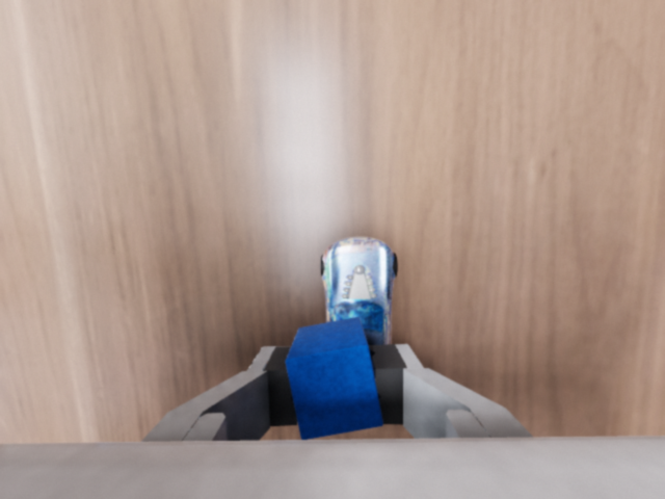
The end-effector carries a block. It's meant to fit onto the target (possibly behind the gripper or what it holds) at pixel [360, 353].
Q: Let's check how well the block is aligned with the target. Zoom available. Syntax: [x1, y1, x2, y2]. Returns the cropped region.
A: [240, 290, 410, 460]
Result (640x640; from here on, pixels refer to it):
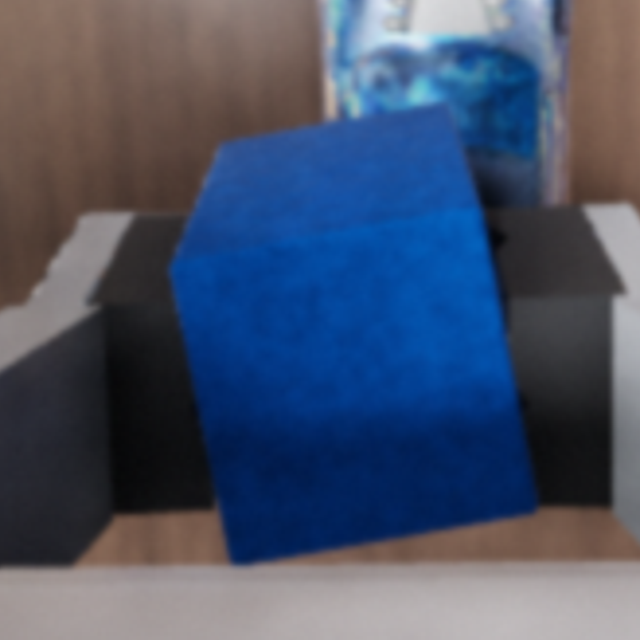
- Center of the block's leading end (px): [355, 232]
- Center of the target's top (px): [451, 238]
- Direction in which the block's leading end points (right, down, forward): [0.01, -0.04, 1.00]
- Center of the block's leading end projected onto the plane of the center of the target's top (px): [356, 221]
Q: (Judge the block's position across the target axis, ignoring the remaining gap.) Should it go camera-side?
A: No.
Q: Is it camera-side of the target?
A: Yes.
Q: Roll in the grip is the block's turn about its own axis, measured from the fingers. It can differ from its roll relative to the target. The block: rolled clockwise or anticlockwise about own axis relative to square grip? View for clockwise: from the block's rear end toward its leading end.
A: Anticlockwise
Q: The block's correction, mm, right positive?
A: 10.4 mm
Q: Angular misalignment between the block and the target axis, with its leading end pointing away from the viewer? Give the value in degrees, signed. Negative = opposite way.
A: 4
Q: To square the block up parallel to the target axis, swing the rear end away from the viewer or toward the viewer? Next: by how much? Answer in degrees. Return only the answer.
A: 4° away
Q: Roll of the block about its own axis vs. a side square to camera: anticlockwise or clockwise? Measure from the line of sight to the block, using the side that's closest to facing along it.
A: Anticlockwise
